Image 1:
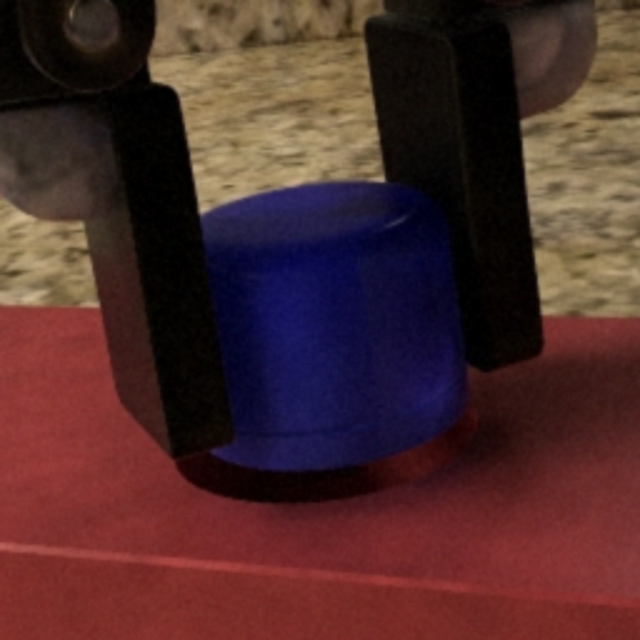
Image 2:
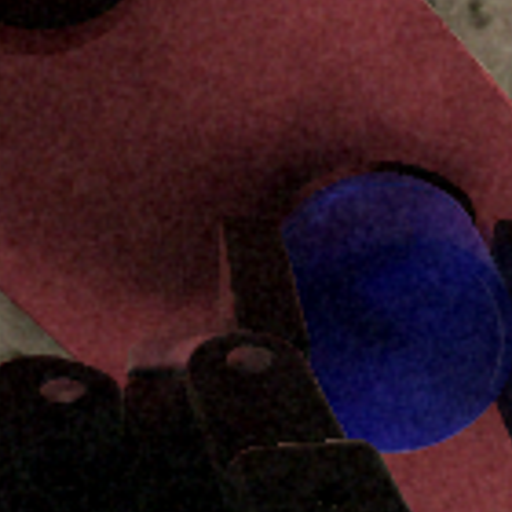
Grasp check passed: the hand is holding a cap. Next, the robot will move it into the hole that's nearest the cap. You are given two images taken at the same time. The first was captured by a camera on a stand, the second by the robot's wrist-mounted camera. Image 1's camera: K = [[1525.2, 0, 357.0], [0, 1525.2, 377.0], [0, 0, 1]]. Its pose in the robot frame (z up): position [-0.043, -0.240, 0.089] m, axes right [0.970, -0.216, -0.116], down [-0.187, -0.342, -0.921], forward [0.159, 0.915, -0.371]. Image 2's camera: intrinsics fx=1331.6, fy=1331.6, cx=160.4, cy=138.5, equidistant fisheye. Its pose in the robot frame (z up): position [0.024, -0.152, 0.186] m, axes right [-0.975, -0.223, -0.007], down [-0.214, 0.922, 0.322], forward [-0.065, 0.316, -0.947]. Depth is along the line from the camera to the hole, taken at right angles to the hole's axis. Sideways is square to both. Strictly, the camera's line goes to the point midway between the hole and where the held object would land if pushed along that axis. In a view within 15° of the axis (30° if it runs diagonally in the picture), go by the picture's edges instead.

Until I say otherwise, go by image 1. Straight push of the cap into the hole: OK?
Yes. It's lined up and straight, so slide it straight in.

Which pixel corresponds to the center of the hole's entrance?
x=325, y=433

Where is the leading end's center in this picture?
x=334, y=411

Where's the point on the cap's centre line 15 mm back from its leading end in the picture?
x=314, y=285

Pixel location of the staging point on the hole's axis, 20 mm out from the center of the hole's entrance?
x=302, y=266

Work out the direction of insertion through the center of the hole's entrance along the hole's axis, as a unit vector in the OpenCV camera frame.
[0.12, 0.92, 0.37]

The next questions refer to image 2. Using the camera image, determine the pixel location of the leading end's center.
x=373, y=277

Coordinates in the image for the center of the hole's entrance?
x=375, y=278

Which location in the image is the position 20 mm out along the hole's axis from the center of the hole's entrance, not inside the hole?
x=397, y=345

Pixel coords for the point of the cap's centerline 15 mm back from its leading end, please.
x=391, y=327

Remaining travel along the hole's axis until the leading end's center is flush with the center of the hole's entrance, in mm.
3.0 mm

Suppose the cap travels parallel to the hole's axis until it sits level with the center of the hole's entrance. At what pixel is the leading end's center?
x=370, y=268

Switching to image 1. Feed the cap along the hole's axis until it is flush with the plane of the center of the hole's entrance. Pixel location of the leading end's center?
x=337, y=436
